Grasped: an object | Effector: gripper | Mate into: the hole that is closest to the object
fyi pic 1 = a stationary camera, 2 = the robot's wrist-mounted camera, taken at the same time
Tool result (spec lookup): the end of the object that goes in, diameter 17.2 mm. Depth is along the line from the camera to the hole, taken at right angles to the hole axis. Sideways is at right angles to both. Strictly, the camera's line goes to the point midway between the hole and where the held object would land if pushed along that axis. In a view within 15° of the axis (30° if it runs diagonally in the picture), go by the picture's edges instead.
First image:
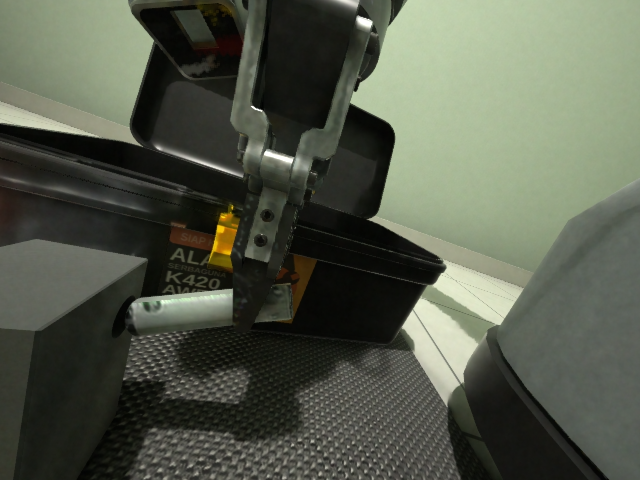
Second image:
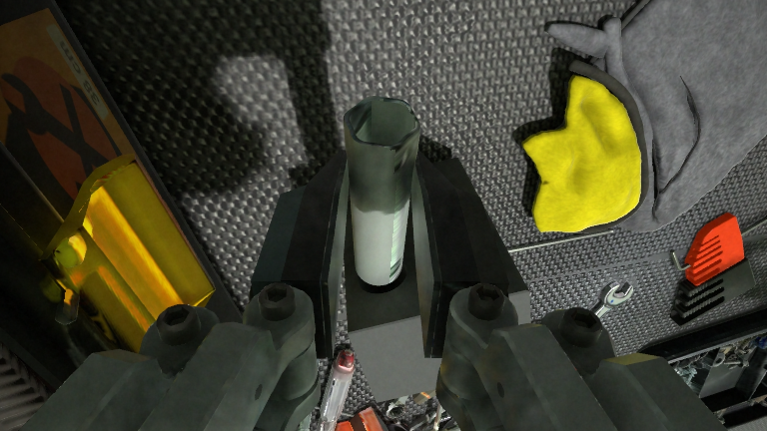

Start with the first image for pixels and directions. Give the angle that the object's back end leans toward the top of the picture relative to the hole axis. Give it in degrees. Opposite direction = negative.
12

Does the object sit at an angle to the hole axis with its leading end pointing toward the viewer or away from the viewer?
away

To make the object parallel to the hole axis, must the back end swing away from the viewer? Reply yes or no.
yes
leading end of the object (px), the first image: [138, 316]
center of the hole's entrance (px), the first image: [124, 316]
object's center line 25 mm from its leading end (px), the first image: [193, 310]
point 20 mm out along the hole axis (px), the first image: [173, 321]
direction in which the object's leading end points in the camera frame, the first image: [-0.99, 0.08, -0.09]
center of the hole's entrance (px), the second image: [382, 274]
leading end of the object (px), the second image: [378, 265]
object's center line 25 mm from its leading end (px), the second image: [379, 229]
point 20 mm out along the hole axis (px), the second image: [369, 234]
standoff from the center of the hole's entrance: 5 mm
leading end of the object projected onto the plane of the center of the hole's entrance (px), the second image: [381, 275]
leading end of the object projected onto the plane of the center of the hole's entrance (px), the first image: [124, 315]

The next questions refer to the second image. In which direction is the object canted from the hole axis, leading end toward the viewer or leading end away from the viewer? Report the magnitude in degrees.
22 degrees away

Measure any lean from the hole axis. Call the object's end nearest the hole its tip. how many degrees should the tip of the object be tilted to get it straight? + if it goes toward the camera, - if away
+22°
